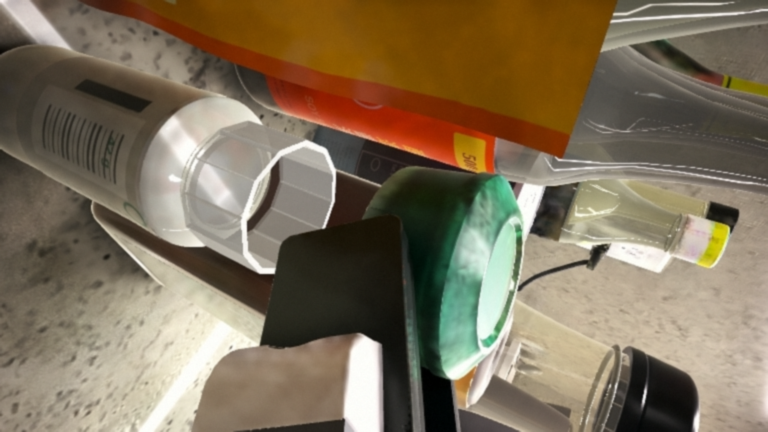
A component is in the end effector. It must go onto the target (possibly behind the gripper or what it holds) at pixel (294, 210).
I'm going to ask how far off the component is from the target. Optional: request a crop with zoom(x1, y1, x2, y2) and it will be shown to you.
zoom(200, 50, 570, 420)
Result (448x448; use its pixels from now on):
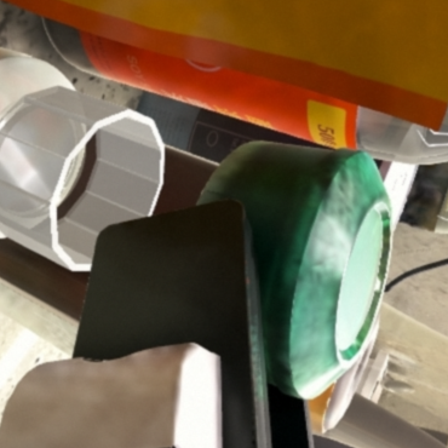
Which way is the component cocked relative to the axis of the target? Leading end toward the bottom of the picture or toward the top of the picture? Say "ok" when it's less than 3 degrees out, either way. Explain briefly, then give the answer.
Leading end at [240, 249]
20 mm back along its center line: [349, 276]
If it were straight, that would be at [346, 294]
The difference has a component of 17.9 px toward the top of the picture
At about 6.2 px/mm, that's 17.9 / 6.2 = 2.9 mm
Its back end leans asin(2.9 / 20) = 8° that way, so its leading end points toward the bottom of the picture
Final answer: Down
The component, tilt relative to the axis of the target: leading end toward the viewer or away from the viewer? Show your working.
If it were straight, the component would be seen about 70° from end-on
It's seen about 63° from end-on
Its back end leans 70 - 63 = 7° toward the viewer, so its leading end points away from the viewer
Final answer: Away
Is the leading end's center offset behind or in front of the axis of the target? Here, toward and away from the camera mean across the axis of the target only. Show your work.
Leading end at [240, 249], target at [114, 193]
Gap along the axis ≈ 28.5 mm
Pushed straight on, it lands at [117, 197]
Its miss has a component of 4.3 px away from the viewer
Scale that way ≈ 2.92 px/mm
Offset = 4.3 / 2.92 = 1.5 mm
Final answer: Behind
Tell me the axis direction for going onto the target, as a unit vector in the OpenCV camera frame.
[-0.85, -0.33, 0.41]
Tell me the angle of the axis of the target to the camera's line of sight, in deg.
55 degrees
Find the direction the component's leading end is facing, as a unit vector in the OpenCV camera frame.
[-0.85, -0.17, 0.49]
